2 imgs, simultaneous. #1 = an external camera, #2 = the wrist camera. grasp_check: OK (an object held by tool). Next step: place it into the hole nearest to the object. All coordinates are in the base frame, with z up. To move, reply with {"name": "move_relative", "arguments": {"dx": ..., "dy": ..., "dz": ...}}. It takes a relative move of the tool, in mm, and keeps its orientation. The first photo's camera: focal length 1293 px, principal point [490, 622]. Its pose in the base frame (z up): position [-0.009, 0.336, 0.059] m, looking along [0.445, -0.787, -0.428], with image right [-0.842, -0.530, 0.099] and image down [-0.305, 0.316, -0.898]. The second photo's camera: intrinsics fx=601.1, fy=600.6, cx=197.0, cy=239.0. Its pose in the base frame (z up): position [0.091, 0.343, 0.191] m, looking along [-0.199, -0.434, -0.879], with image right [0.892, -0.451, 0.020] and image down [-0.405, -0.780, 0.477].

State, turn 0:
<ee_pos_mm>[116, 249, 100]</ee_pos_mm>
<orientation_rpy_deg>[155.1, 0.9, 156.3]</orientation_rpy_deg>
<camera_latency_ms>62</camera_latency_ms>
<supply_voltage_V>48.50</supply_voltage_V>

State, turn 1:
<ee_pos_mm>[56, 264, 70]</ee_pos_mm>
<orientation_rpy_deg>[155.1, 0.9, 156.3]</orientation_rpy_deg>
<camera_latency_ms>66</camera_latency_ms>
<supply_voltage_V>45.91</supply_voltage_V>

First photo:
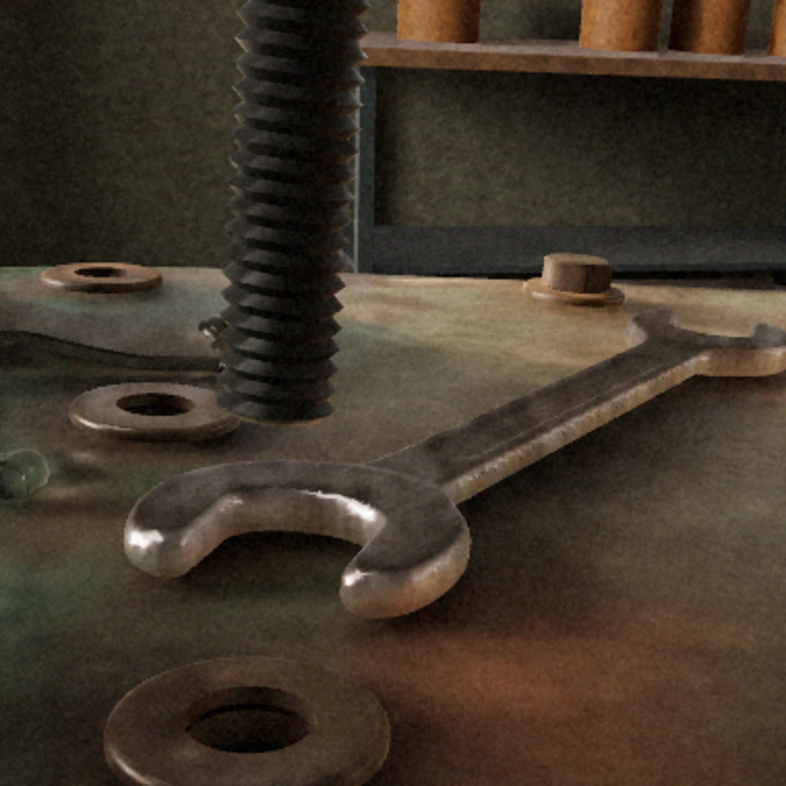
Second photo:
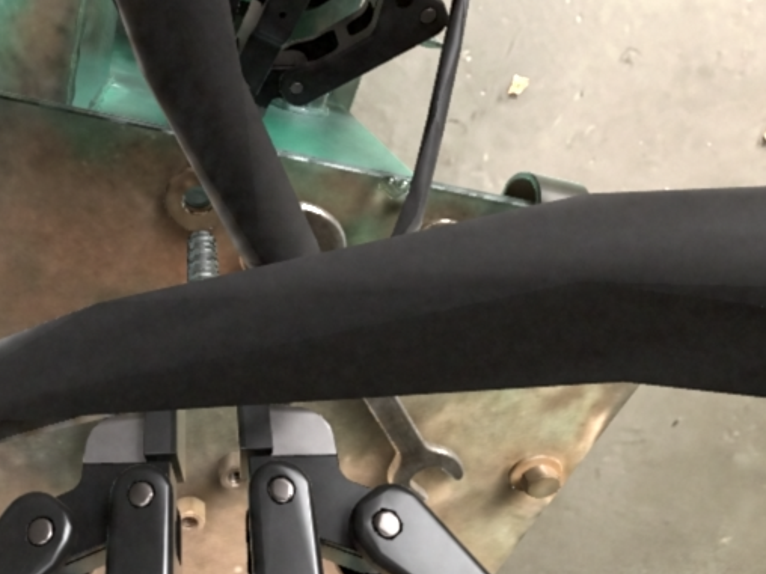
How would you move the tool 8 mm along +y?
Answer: {"name": "move_relative", "arguments": {"dx": 0, "dy": 8, "dz": 0}}
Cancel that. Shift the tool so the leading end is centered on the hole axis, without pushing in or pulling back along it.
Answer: {"name": "move_relative", "arguments": {"dx": 0, "dy": 2, "dz": 0}}
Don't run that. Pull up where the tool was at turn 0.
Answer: [116, 249, 100]
